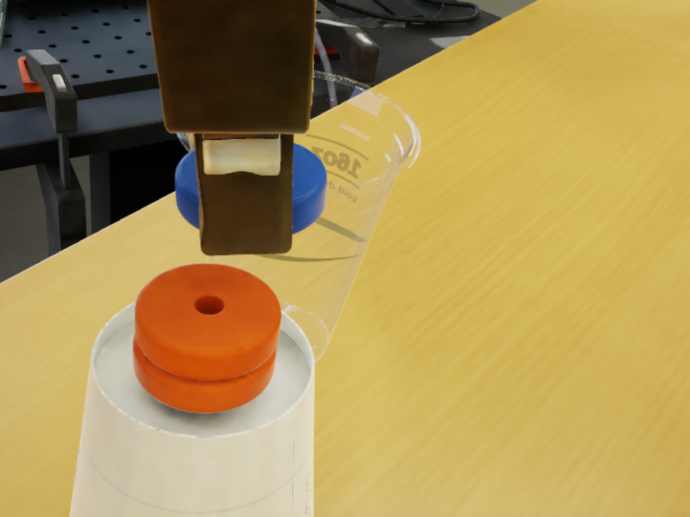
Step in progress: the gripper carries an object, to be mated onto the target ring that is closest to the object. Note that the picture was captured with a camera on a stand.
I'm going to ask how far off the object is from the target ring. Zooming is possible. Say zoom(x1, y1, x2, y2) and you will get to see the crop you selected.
zoom(90, 130, 430, 470)
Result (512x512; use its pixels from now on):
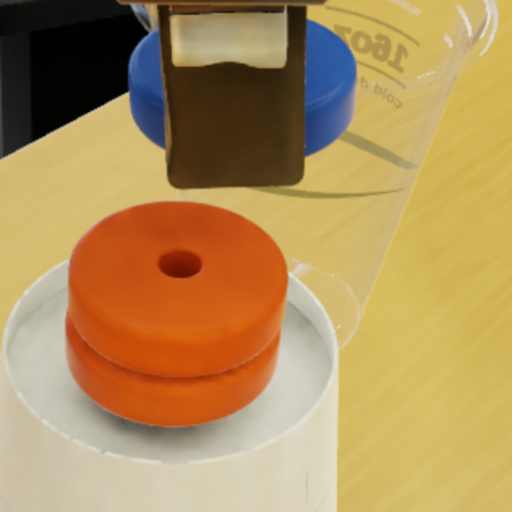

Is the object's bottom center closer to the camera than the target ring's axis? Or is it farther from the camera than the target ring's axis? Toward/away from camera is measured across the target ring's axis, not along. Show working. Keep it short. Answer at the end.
Bottom at [243, 109], target ring at [180, 262]
Gap along the axis ≈ 25.1 mm
Pushed straight on, it lands at [233, 227]
Its miss has a component of 38.5 px farther from the camera
Scale that way ≈ 3.59 px/mm
Offset = 38.5 / 3.59 = 10.7 mm
Final answer: Farther

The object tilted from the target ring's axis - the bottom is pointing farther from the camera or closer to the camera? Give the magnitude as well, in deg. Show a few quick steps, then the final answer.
Bottom at [243, 109]
10 mm back along its center line: [243, 57]
If it were straight, that would be at [248, 58]
The difference has a component of 0.7 px farther from the camera
At about 3.19 px/mm, that's 0.7 / 3.19 = 0.2 mm
Its rear end leans asin(0.2 / 10) = 1° that way, so its bottom points closer to the camera
Final answer: Closer, 1°

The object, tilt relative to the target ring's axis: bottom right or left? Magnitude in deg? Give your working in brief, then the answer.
Bottom at [243, 109]
10 mm back along its center line: [243, 57]
If it were straight, that would be at [248, 58]
The difference has a component of 5.0 px left
At about 6.14 px/mm, that's 5.0 / 6.14 = 0.8 mm
Its rear end leans asin(0.8 / 10) = 5° that way, so its bottom points right
Final answer: Right, 5°

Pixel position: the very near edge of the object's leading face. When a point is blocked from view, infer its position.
[240, 172]

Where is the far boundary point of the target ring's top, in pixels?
[186, 197]

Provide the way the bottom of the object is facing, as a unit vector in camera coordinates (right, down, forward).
[-0.05, 0.82, 0.58]
